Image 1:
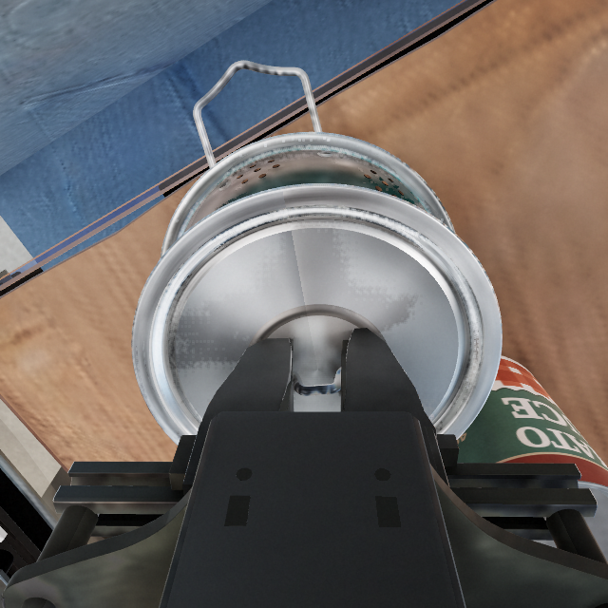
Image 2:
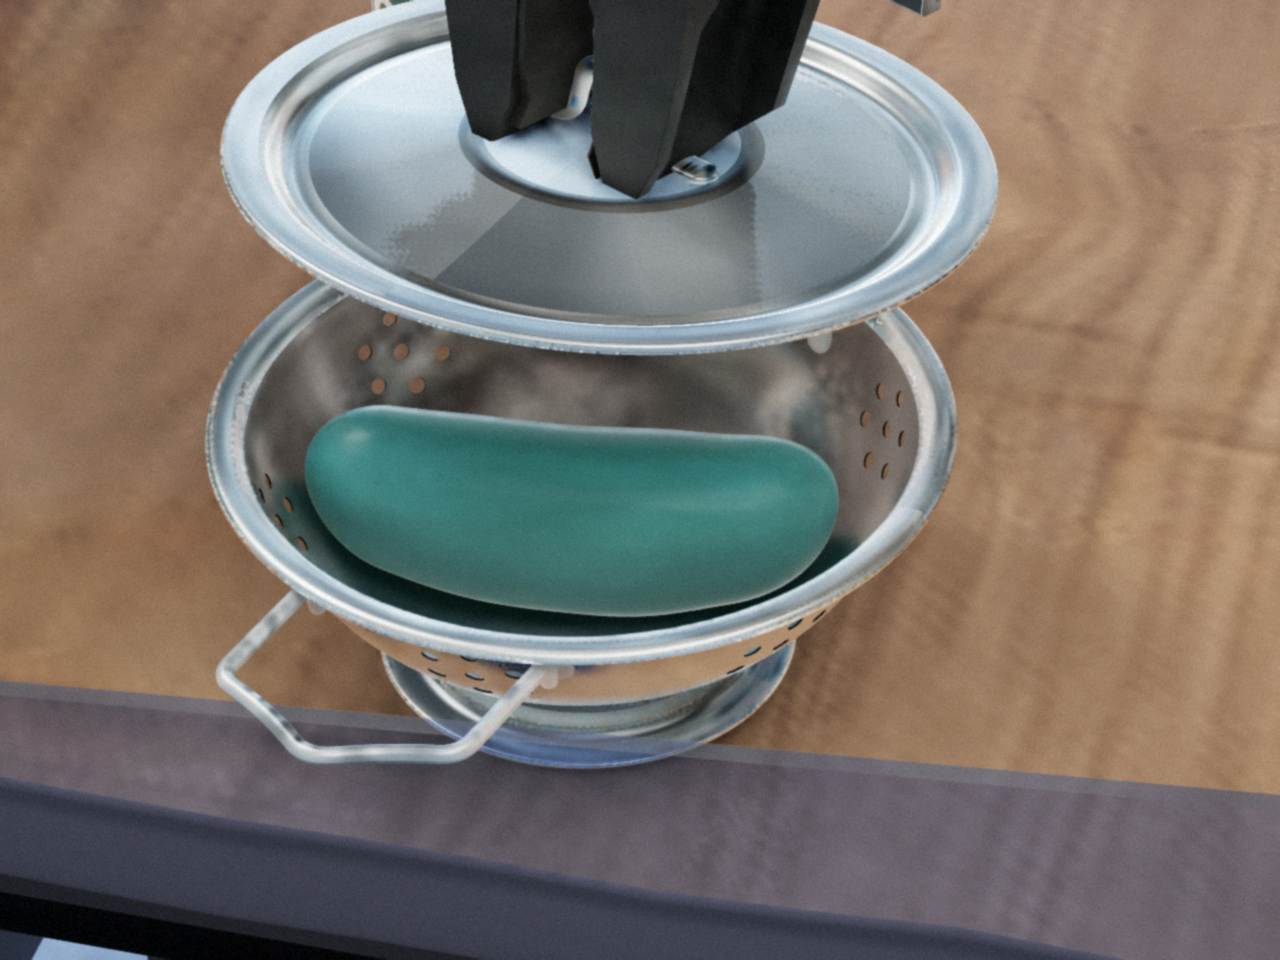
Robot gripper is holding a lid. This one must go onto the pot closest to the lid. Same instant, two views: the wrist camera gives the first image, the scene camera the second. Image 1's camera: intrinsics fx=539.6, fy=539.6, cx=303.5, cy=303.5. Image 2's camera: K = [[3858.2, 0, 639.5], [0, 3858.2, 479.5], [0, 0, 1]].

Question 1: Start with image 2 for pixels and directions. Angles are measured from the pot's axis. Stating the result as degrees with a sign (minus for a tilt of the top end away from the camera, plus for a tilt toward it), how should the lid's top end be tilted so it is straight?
+5°
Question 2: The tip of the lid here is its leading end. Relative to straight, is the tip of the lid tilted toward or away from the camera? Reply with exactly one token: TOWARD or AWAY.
TOWARD
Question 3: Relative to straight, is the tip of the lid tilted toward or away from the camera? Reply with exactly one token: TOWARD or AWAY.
TOWARD
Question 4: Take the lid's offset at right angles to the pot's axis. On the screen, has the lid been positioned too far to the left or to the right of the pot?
It has been positioned too far to the right.
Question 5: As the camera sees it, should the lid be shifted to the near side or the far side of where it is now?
the near side
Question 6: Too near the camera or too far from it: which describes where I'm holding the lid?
Too far from it.
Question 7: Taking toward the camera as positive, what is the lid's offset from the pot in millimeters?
-6.5 mm
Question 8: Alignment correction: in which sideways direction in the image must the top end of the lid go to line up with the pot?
Left
